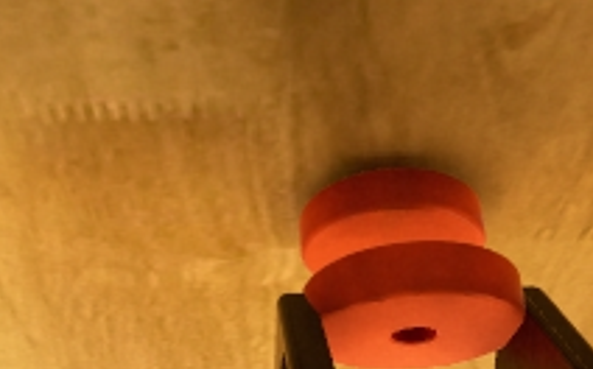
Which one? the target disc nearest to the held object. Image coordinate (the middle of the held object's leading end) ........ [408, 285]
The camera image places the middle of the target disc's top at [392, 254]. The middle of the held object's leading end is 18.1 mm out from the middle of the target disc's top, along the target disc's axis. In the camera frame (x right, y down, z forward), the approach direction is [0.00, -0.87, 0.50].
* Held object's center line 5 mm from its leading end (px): [411, 311]
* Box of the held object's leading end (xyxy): [301, 236, 518, 325]
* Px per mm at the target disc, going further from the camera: 2.3
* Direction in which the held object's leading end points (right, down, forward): [-0.01, -0.89, 0.46]
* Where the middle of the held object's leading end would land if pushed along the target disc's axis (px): [397, 198]
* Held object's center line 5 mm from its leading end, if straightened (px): [411, 311]
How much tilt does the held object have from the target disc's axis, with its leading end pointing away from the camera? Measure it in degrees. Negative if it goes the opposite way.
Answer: -2
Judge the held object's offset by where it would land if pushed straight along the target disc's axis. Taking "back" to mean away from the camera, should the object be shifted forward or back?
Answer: back
